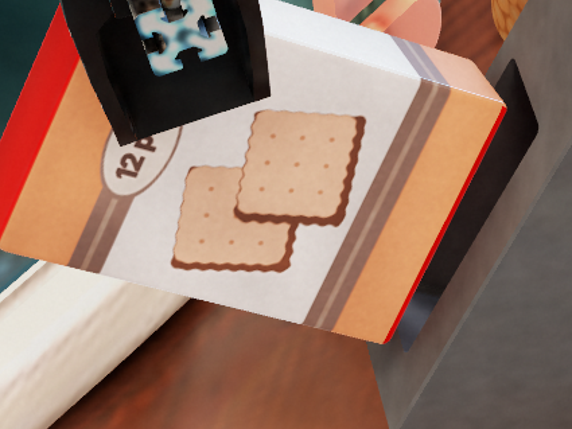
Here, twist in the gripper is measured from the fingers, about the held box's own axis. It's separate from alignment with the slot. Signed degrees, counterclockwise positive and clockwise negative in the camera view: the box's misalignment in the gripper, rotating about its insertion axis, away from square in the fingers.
9°
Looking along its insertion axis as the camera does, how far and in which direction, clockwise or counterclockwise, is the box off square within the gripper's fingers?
It's 9° counterclockwise off square in the fingers.
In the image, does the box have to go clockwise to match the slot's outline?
Yes.
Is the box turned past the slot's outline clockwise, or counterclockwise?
counterclockwise
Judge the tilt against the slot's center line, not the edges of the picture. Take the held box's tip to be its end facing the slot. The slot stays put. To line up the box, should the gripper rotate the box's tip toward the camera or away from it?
Rotate the tip 5° toward the camera.
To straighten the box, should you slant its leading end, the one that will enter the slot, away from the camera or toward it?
toward
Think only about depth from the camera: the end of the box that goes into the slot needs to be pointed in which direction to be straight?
Toward the camera
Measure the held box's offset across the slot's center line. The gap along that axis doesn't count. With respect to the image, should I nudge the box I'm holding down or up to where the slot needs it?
up
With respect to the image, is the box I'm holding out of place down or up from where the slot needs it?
down
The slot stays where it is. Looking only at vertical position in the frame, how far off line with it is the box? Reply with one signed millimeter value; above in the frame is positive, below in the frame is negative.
-1 mm
